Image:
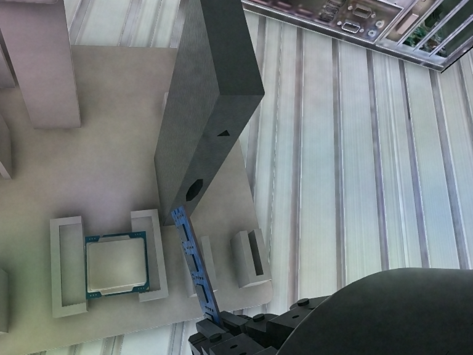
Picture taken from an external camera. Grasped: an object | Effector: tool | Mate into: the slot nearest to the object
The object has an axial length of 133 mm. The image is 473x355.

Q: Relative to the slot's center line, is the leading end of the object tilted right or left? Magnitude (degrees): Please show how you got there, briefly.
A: Leading end at [177, 208]
50 mm back along its center line: [209, 307]
If it were straight, that would be at [193, 314]
The difference has a component of 16.0 px right
At about 2.19 px/mm, that's 16.0 / 2.19 = 7.3 mm
Its tail end leans asin(7.3 / 50) = 8° that way, so its leading end points left
Answer: 8 deg left
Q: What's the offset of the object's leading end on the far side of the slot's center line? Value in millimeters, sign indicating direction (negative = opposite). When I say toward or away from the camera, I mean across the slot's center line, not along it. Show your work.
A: Leading end at [177, 208], slot at [194, 190]
Gap along the axis ≈ 12.6 mm
Pushed straight in, it lands at [174, 184]
Its miss has a component of 9.2 px closer to the camera
Scale that way ≈ 0.65 px/mm
Offset = 9.2 / 0.65 = 14.2 mm
Answer: -14.2
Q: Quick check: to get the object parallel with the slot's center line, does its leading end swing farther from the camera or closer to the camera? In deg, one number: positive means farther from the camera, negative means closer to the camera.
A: +14
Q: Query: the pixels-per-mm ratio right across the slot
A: 1.9
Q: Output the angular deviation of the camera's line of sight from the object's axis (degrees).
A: 87
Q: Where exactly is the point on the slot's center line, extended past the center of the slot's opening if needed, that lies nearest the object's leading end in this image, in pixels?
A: [197, 213]
